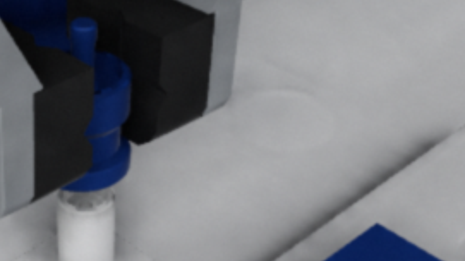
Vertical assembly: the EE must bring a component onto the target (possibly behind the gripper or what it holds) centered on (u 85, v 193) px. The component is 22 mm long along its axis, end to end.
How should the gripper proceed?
Swing the component's rear end 3 degrees toward the camera, pivoting on its lower end. Move the component 0.08 cm right and 0.24 cm away from the camera. Then push it straight on.
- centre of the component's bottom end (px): (79, 163)
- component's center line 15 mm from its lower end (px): (82, 68)
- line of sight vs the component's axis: 54 degrees
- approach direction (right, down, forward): [0.08, 0.78, 0.62]
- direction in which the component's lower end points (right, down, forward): [0.04, 0.81, 0.58]
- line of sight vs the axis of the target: 49 degrees
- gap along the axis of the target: 0.74 cm
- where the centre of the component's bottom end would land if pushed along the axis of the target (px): (80, 204)
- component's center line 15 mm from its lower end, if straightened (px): (78, 72)
